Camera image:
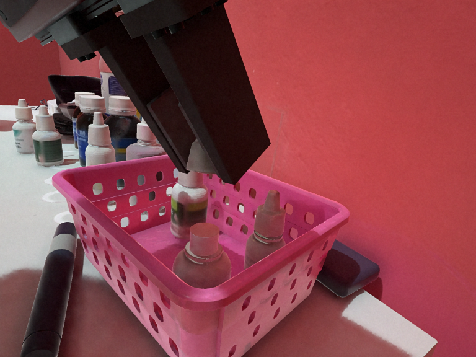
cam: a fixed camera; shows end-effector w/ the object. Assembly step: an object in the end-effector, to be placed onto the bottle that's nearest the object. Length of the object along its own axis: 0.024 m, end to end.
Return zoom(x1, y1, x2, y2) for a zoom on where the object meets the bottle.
zoom(130, 130, 260, 260)
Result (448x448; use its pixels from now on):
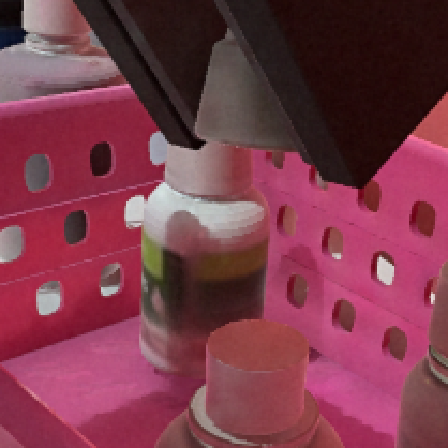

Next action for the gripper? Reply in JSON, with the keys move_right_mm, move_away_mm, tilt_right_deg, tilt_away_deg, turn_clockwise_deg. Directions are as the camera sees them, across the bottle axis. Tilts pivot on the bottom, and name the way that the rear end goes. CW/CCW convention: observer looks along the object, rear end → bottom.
{"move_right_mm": 0.1, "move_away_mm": -0.3, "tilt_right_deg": -3, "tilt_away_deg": -13, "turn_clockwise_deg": 0}
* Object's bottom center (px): [269, 144]
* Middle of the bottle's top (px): [258, 343]
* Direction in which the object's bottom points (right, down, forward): [-0.12, 0.99, 0.11]
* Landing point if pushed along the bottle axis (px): [257, 342]
